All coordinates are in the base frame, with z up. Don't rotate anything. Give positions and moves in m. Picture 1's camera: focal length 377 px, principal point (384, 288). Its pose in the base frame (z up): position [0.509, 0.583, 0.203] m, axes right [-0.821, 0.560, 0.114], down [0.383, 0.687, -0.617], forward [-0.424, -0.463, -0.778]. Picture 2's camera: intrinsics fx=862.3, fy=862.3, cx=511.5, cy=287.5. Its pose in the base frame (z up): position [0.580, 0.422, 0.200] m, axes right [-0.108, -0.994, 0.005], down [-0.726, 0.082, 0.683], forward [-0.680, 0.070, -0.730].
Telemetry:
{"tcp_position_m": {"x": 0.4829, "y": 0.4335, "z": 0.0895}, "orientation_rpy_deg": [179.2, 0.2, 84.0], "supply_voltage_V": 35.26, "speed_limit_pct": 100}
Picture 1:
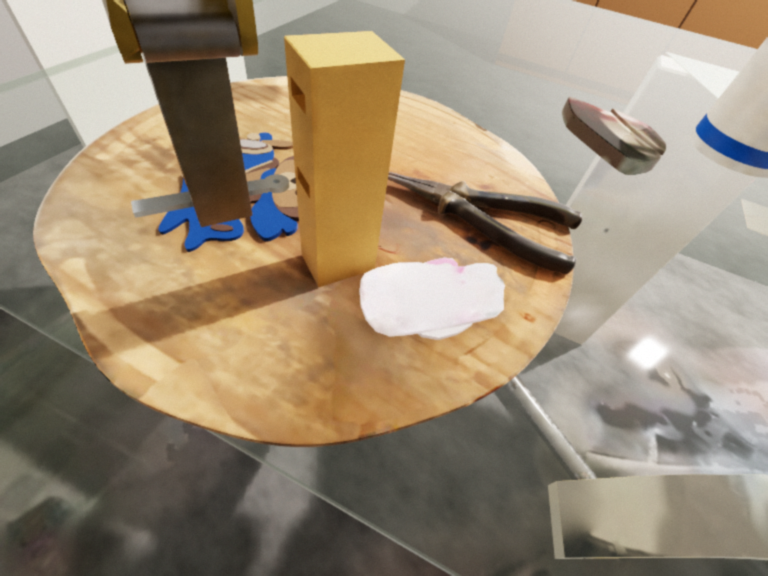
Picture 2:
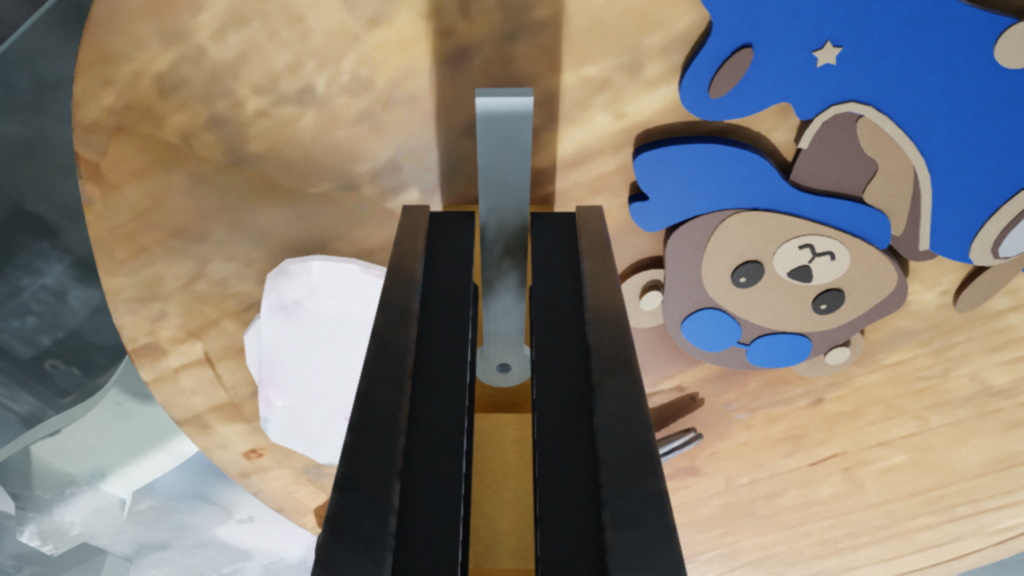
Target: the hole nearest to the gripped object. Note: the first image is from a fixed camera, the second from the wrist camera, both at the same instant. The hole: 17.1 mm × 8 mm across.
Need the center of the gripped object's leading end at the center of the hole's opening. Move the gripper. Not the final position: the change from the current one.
{"x": -0.0072, "y": 0.0012, "z": -0.0020}
